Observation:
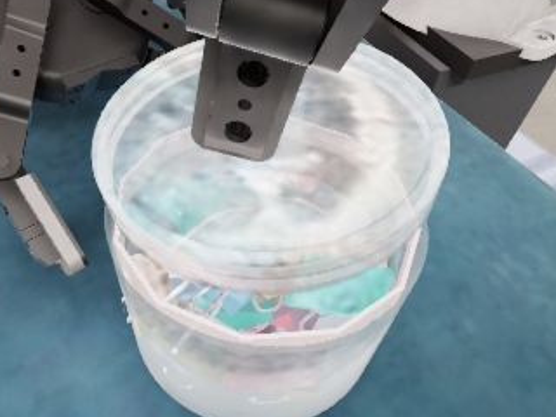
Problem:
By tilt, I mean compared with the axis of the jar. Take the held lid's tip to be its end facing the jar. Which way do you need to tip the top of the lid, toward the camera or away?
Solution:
away

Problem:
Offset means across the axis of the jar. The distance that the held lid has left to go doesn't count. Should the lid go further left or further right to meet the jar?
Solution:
right

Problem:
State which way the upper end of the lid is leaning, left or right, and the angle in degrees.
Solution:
Left, 6 degrees

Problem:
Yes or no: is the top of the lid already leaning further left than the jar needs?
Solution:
yes

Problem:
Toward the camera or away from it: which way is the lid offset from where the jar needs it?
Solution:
Away
